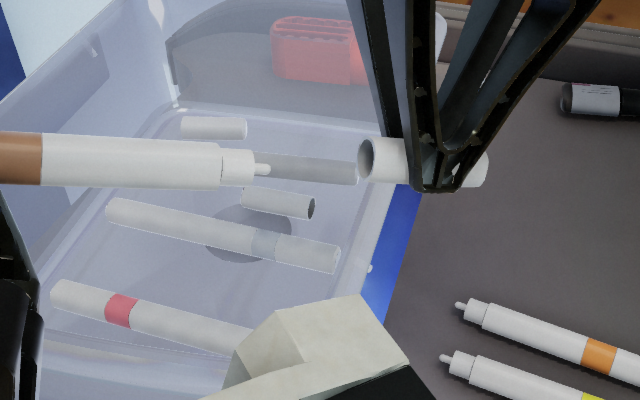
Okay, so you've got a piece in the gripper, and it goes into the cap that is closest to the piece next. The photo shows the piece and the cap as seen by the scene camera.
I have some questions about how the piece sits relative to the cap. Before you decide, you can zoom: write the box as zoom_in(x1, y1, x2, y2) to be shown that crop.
zoom_in(140, 40, 450, 350)
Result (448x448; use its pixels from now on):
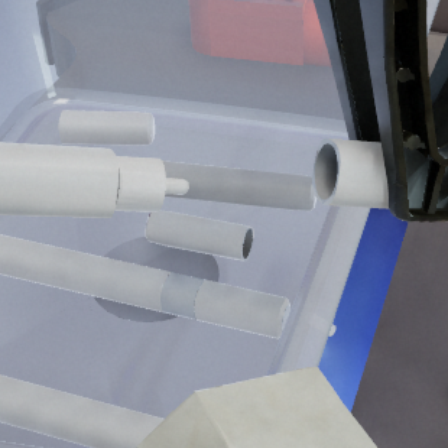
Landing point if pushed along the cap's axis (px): (311, 194)
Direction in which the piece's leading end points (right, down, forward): [0.93, 0.03, 0.38]
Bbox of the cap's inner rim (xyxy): [314, 143, 337, 199]
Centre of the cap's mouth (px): (325, 171)
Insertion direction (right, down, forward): [0.94, 0.04, 0.35]
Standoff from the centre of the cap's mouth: 26 mm
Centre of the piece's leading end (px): (188, 186)

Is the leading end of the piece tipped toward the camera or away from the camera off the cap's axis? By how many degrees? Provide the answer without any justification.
Away, 2°

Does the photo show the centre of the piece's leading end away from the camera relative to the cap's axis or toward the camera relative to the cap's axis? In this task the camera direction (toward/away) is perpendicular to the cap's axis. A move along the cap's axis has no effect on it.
Away

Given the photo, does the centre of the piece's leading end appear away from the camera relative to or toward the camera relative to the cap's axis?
Away
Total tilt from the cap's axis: 2°
